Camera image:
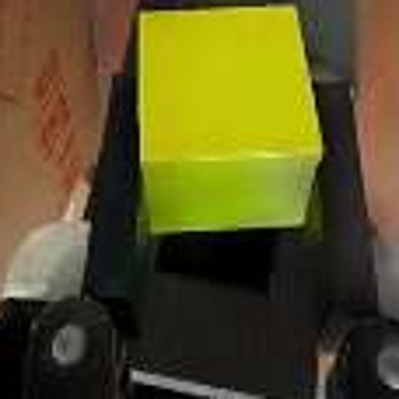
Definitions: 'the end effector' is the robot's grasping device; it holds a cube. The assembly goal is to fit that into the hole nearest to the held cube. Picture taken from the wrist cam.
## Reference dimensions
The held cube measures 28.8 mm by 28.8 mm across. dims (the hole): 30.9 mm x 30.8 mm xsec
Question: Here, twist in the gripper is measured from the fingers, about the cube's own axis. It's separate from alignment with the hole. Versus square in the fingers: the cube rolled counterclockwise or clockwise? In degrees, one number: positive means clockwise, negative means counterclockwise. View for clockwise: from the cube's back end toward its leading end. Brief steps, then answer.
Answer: Across its leading end, its midline runs from [148, 160] to [292, 153]
Square in the fingers, that would run from [148, 153] to [293, 160]
So it's rolled about 6° counterclockwise
Answer: -6
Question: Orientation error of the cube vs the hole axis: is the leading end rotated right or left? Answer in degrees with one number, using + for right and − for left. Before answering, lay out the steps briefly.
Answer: Leading end at [220, 156]
30 mm back along its center line: [224, 76]
If it were straight, that would be at [223, 90]
The difference has a component of 0.0 px left
At about 5.99 px/mm, that's 0.0 / 5.99 = 0.0 mm
Its back end leans asin(0.0 / 30) = 0° that way
Answer: 0
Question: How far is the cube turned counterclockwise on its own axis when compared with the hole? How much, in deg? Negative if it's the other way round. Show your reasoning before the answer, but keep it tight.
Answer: Across its leading end, its midline runs from [148, 160] to [292, 153]
Matched to the hole, that would run from [149, 145] to [292, 168]
So it's rolled about 13° counterclockwise
Answer: 13
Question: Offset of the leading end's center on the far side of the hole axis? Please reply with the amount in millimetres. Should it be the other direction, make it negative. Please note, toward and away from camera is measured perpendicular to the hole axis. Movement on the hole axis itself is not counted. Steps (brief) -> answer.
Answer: Leading end at [220, 156], hole at [218, 215]
Gap along the axis ≈ 47.6 mm
Pushed straight in, it lands at [216, 227]
Its miss has a component of 11.3 px toward the camera
Scale that way ≈ 4.12 px/mm
Offset = 11.3 / 4.12 = 2.7 mm
Answer: -2.7
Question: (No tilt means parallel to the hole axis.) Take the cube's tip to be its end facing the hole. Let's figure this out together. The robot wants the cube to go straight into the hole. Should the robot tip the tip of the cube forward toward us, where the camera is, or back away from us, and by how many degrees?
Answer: Back away from us, 5 degrees.
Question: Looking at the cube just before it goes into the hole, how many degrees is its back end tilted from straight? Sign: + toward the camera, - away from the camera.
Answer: -5°
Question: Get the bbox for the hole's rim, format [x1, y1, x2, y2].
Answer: [146, 147, 284, 293]
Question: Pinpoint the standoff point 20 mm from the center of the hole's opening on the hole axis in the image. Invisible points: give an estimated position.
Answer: [220, 189]
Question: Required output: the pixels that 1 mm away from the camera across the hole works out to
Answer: 4.1
